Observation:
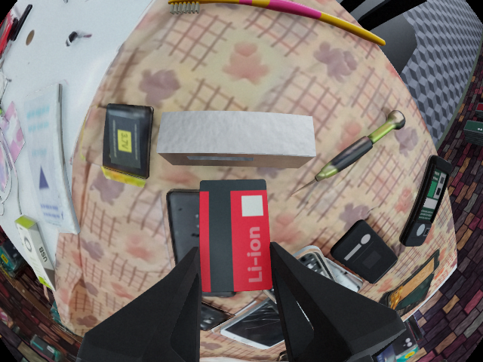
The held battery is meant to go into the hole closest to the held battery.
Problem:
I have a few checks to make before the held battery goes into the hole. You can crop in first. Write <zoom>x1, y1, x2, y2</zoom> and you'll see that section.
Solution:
<zoom>100, 100, 320, 320</zoom>
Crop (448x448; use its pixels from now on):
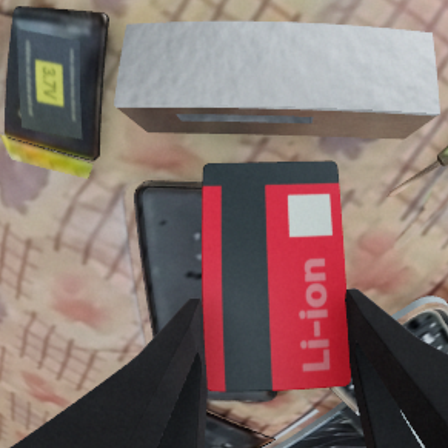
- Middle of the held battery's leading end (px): (270, 164)
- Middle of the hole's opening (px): (244, 118)
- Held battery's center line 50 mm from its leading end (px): (276, 339)
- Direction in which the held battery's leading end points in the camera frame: [-0.04, -0.95, 0.32]
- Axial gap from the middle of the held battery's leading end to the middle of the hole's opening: 13.8 mm
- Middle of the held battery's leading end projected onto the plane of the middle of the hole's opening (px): (271, 119)
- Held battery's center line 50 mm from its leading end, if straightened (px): (266, 334)
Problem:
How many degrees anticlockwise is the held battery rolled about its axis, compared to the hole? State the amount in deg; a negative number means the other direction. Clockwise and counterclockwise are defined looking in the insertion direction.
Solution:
-1
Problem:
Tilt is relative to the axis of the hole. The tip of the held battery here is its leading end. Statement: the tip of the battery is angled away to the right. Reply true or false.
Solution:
false
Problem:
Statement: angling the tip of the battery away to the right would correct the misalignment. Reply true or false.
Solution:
true
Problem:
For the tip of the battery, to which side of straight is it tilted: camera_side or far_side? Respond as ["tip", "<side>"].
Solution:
["tip", "far_side"]
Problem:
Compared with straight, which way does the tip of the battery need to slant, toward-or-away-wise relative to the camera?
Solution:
Toward the camera
